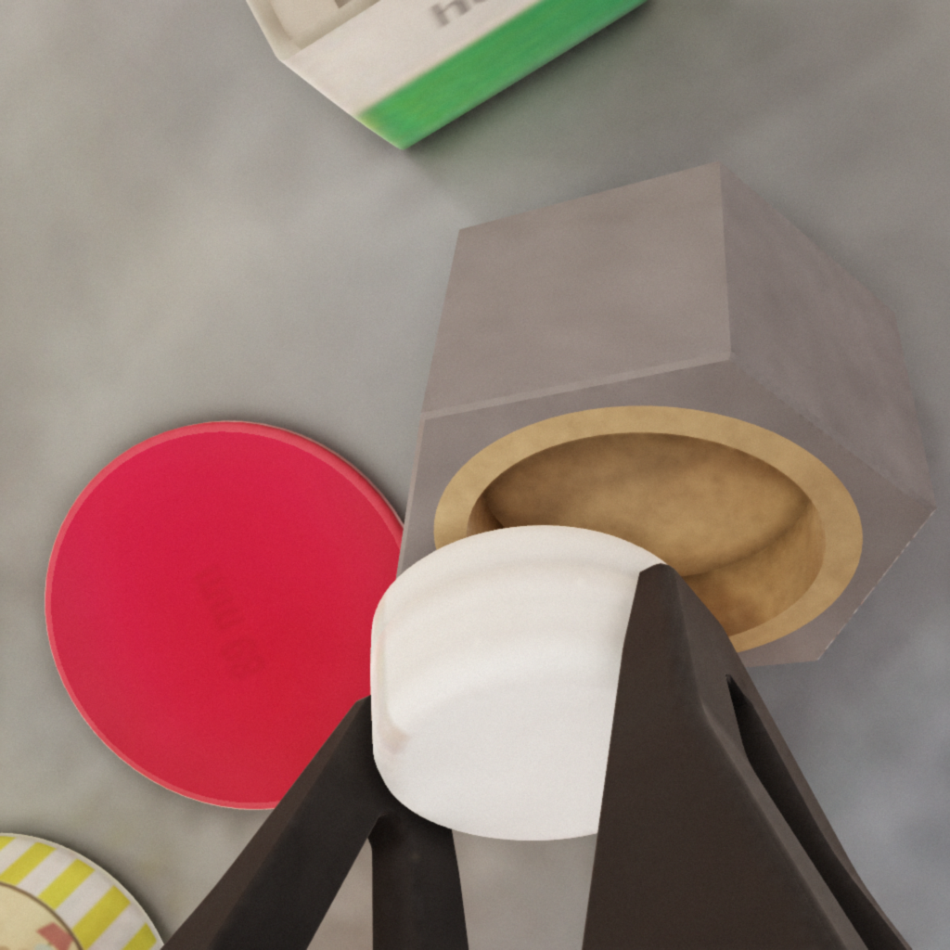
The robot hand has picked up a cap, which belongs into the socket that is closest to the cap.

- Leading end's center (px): (533, 628)
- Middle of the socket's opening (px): (641, 552)
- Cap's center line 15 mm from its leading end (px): (540, 728)
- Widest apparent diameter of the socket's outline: 359 px
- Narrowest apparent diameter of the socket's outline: 213 px
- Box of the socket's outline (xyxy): [467, 432, 825, 647]
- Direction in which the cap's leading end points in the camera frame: [-0.02, -0.70, 0.72]
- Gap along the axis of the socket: 9 mm
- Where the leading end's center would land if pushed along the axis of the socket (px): (538, 574)
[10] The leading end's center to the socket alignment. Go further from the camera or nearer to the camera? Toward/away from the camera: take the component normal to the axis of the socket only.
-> Nearer
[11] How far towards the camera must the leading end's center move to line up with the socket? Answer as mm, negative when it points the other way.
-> 6
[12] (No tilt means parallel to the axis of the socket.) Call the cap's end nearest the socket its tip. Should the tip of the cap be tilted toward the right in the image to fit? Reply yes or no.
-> yes
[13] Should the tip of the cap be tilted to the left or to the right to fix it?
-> The tip should be tilted to the right.
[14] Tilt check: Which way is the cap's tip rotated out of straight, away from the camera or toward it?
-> The tip is rotated 5° away from the camera.
